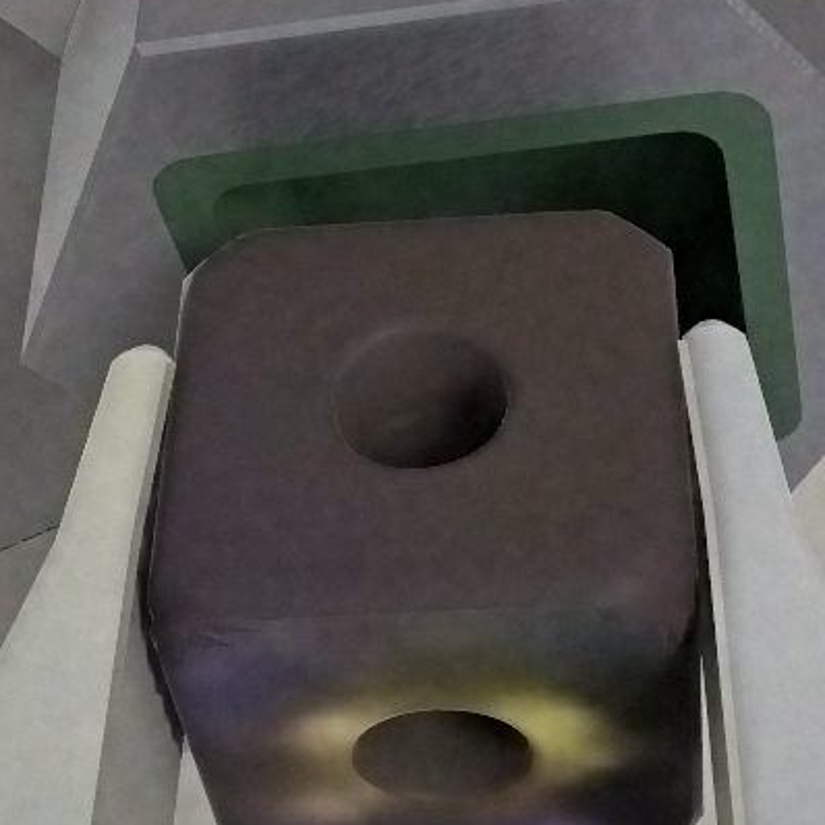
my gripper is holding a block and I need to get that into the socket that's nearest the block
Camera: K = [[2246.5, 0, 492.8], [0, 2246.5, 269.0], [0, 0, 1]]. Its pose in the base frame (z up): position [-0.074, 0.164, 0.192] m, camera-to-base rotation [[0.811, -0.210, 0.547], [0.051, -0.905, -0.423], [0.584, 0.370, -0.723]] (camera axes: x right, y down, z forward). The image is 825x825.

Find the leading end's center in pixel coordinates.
[446, 357]
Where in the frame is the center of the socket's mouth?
[499, 313]
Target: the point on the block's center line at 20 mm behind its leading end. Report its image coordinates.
[444, 578]
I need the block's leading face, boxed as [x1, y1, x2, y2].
[187, 191, 672, 500]
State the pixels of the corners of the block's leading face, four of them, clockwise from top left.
[187, 219], [662, 191], [672, 478], [261, 500]
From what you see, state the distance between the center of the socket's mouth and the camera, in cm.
17.7 cm
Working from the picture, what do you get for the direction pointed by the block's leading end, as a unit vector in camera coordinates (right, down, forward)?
[-0.01, -0.74, 0.67]
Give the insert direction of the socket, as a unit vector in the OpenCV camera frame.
[-0.02, -0.79, 0.62]
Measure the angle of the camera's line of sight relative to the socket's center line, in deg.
53
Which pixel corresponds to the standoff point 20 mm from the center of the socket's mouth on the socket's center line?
[505, 531]
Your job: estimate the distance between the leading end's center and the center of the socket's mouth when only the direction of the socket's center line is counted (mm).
6.5
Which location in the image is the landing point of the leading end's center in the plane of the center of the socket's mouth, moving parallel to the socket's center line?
[446, 289]
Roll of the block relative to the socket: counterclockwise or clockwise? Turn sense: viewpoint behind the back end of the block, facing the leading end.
clockwise
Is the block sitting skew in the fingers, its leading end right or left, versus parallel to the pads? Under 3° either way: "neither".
neither
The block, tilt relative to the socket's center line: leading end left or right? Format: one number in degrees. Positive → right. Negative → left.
1
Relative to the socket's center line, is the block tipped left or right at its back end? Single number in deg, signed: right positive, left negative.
-1
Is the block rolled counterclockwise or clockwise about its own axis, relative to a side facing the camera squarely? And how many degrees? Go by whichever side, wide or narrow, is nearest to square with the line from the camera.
6° counterclockwise
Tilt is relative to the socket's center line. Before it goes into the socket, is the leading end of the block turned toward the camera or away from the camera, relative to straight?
away
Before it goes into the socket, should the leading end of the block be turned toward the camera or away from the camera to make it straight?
toward
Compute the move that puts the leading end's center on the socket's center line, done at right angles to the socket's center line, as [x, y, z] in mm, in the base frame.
[4.4, -2.7, 1.3]
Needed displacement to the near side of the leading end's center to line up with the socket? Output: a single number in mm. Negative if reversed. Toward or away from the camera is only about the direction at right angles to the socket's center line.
-3.3
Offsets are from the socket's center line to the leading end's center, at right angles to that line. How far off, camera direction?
3.3 mm too close to the camera.
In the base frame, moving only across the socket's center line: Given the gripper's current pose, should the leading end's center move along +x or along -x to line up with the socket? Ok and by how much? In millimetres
4.4 mm +x
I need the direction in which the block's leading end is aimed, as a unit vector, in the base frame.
[0.52, 0.39, -0.76]
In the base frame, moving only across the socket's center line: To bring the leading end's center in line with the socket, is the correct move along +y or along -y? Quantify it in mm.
2.7 mm -y
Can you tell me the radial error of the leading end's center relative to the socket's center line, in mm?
5.3
